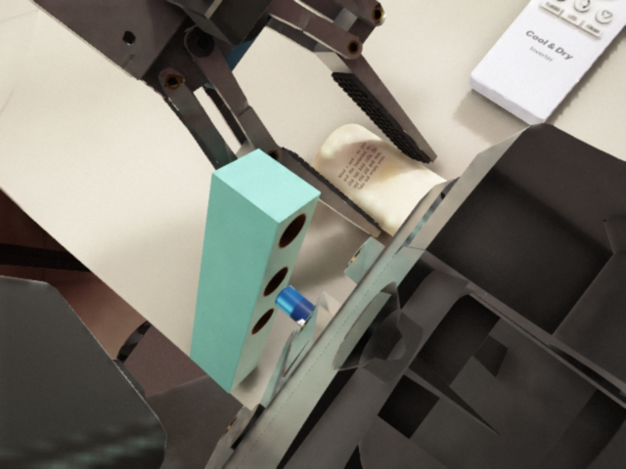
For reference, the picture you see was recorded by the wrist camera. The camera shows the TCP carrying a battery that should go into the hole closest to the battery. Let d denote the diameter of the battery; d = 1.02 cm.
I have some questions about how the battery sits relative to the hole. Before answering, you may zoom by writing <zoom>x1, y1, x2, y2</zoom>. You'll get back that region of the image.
<zoom>240, 230, 340, 330</zoom>
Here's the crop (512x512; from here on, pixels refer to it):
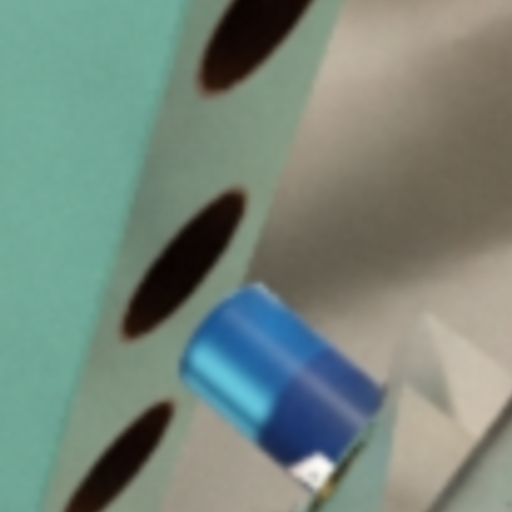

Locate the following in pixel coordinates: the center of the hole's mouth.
[184, 264]

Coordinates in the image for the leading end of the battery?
[216, 329]

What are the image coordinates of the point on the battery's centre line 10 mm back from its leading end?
[305, 404]

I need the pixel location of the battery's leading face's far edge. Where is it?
[232, 341]

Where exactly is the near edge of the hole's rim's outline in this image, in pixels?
[165, 248]

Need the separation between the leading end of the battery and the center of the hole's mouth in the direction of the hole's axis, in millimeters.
8

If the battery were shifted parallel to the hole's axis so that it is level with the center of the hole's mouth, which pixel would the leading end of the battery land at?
[148, 273]

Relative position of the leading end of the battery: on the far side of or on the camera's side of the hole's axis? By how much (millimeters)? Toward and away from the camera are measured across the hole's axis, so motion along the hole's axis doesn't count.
7 mm to the camera's side

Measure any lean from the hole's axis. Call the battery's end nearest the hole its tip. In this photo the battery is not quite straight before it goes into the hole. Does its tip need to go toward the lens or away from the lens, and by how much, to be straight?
Toward the lens, 5°

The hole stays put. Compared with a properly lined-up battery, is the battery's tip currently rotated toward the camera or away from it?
The tip is rotated 5° away from the camera.

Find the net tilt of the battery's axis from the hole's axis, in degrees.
5
